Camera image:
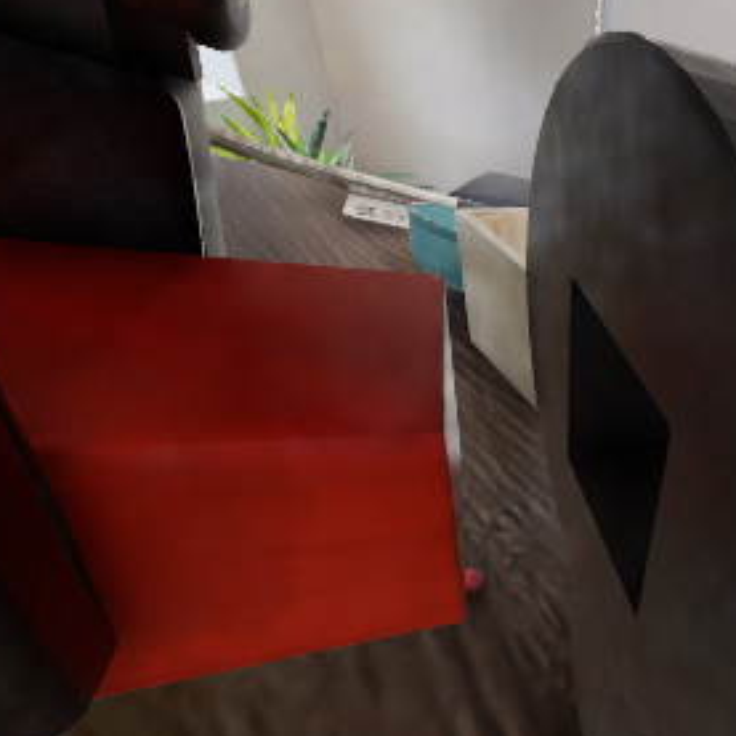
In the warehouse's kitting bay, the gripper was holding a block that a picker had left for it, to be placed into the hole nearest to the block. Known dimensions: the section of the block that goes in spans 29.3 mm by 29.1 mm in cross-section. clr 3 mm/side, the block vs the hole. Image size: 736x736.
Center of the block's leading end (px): [456, 445]
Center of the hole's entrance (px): [604, 446]
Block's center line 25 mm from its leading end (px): [132, 464]
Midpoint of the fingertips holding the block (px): [23, 526]
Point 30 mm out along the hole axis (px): [322, 495]
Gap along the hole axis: 17.3 mm
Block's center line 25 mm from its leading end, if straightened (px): [127, 494]
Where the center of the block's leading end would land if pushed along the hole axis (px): [605, 423]
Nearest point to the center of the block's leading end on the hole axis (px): [460, 471]
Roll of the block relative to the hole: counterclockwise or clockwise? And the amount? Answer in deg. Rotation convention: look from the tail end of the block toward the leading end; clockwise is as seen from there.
Clockwise, 1 deg
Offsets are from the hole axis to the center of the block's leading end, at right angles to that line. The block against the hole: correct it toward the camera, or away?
away
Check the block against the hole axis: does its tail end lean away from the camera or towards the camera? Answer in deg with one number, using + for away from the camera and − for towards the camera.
4
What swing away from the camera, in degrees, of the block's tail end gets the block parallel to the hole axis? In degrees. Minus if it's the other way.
-4
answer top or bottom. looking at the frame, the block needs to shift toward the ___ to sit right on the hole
bottom
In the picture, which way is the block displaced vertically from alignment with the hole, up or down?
Up
